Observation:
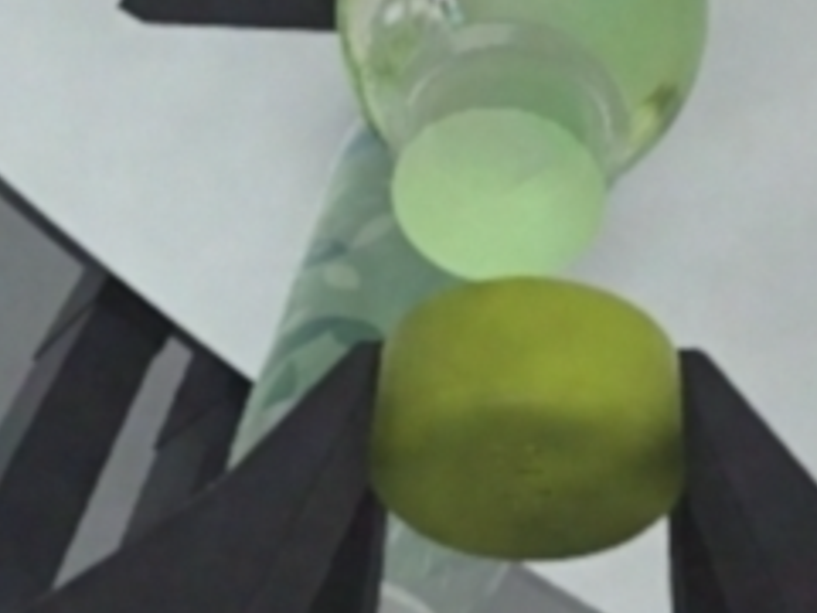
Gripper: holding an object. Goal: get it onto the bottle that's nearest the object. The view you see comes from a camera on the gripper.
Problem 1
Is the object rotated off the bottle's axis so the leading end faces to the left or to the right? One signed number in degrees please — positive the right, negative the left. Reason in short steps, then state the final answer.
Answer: Leading end at [530, 379]
10 mm back along its center line: [526, 460]
If it were straight, that would be at [525, 452]
The difference has a component of 2.0 px to the right
At about 10.65 px/mm, that's 2.0 / 10.65 = 0.2 mm
Its rear end leans asin(0.2 / 10) = 1° that way, so its leading end points to the left
Answer: -1
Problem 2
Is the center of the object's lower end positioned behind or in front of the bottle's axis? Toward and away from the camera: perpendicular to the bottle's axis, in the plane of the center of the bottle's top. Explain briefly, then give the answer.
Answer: Leading end at [530, 379], bottle at [498, 200]
Gap along the axis ≈ 27.2 mm
Pushed straight on, it lands at [540, 224]
Its miss has a component of 19.8 px away from the viewer
Scale that way ≈ 6.77 px/mm
Offset = 19.8 / 6.77 = 2.9 mm
Answer: Behind
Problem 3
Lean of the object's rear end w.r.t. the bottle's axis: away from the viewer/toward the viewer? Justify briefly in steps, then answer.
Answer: If it were straight, the object would be seen about 44° from end-on
It's seen about 51° from end-on
Its rear end leans 51 - 44 = 7° away from the viewer, so its leading end points toward the viewer
Answer: Away
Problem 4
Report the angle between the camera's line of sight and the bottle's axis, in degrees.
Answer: 35°
